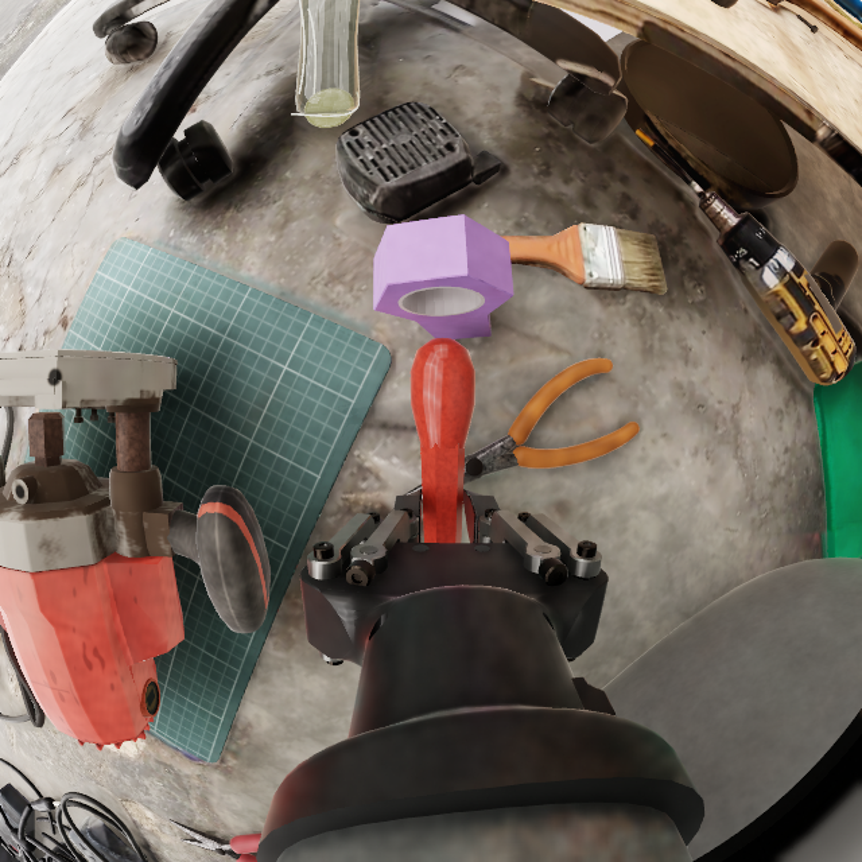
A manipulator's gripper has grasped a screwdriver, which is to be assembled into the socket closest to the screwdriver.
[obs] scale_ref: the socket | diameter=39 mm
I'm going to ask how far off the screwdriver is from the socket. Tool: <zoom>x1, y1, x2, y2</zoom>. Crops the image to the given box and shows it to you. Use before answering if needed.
<zoom>250, 250, 560, 560</zoom>
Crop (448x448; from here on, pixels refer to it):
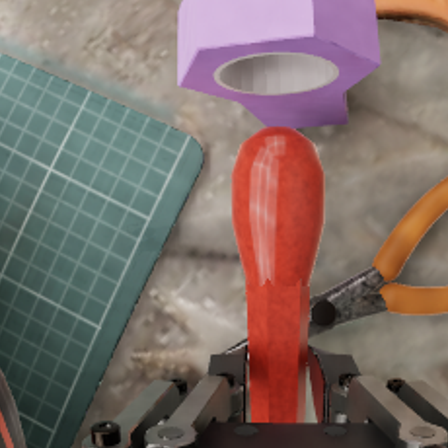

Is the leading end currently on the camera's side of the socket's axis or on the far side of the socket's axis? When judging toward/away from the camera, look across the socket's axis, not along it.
far side

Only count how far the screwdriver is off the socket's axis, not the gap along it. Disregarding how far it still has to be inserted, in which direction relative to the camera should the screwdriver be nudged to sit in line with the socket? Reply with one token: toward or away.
toward

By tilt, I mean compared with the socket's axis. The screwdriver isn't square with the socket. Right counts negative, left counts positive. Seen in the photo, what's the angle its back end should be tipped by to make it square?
-2°

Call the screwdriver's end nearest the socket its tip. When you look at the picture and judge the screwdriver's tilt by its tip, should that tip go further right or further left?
The tip should go further left.
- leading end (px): (277, 131)
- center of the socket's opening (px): (276, 75)
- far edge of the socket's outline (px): (276, 93)
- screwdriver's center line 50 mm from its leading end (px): (278, 264)
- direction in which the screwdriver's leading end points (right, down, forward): [0.00, -1.00, 0.04]
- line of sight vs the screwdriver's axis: 76°
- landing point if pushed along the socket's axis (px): (276, 96)
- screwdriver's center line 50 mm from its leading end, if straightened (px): (282, 264)
